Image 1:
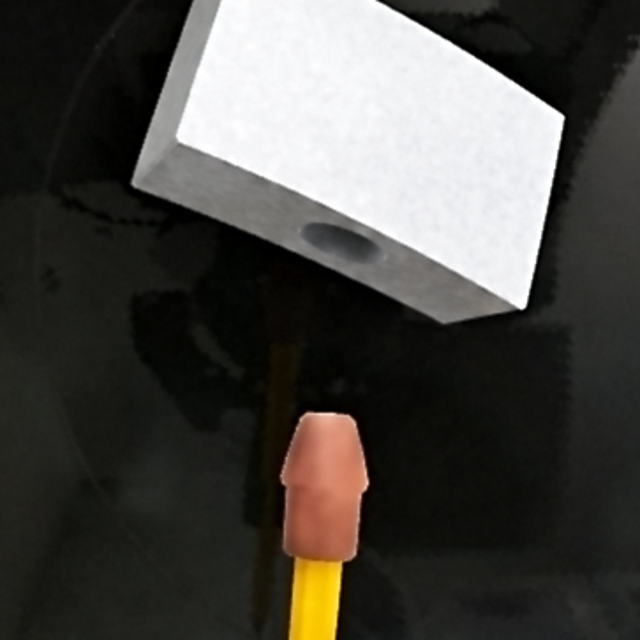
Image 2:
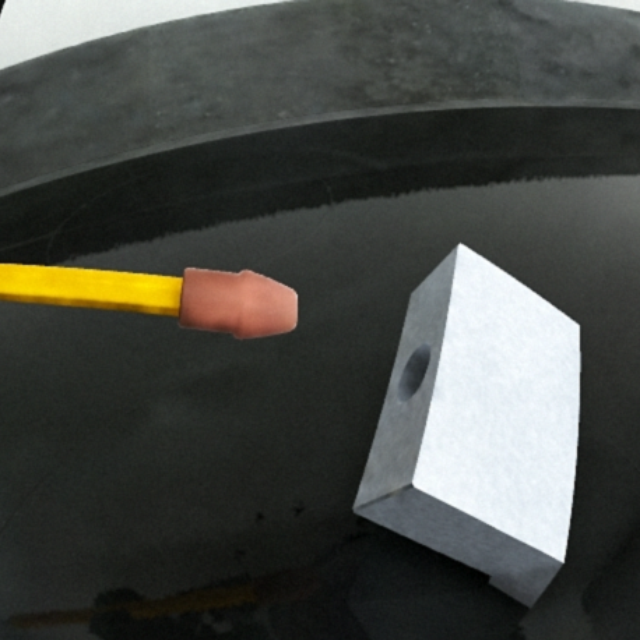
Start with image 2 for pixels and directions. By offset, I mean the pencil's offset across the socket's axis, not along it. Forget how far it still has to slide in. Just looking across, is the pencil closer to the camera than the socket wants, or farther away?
closer

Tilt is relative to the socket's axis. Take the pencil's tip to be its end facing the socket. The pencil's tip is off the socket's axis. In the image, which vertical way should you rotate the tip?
Down

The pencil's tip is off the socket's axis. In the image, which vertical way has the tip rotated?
Up
